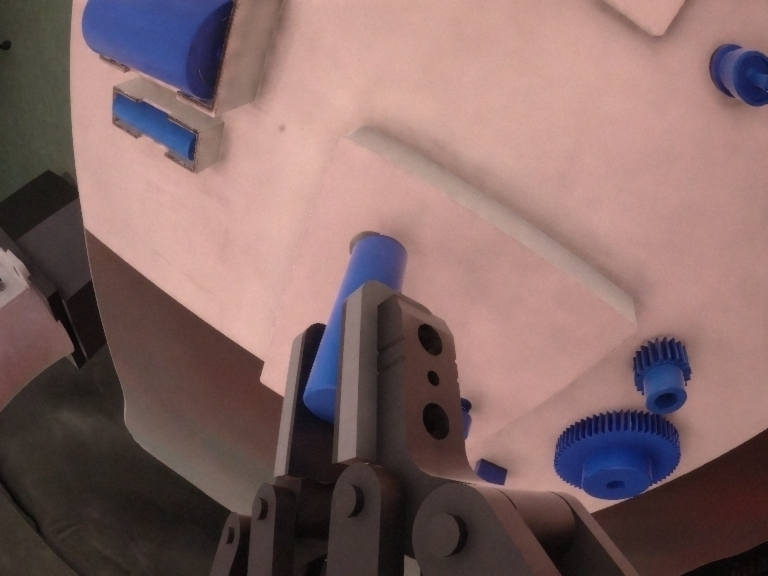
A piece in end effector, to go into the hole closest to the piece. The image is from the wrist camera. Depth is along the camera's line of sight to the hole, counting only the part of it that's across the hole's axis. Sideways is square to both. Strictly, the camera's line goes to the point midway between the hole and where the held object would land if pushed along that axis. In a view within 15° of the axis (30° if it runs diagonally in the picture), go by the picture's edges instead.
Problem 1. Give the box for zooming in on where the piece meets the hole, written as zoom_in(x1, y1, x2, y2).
zoom_in(340, 140, 490, 290)
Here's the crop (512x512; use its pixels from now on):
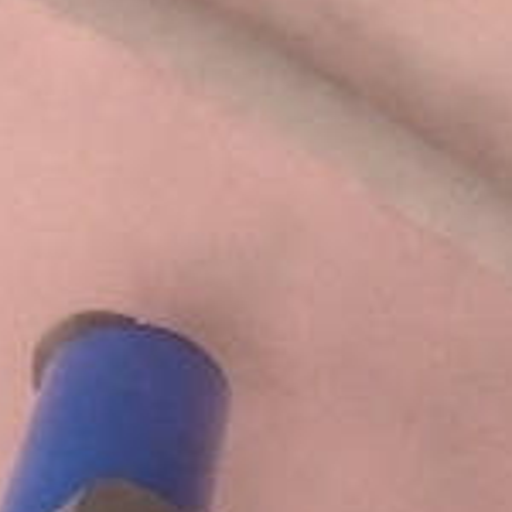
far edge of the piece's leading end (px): (96, 456)
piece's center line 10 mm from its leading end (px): (117, 476)
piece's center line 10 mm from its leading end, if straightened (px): (91, 464)
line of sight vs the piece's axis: 40°
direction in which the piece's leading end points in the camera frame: [0.16, -0.68, 0.72]

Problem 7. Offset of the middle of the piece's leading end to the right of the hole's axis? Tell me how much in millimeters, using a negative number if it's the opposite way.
2

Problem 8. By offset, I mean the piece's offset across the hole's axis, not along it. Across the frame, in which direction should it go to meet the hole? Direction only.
left
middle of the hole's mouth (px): (116, 393)

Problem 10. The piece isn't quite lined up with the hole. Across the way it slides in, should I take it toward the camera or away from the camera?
away

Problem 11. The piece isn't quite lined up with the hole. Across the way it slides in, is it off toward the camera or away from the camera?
toward
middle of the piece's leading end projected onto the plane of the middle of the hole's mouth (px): (174, 344)
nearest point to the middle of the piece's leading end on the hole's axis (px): (78, 446)
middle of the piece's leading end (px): (138, 396)

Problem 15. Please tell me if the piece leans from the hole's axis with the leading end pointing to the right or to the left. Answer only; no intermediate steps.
left
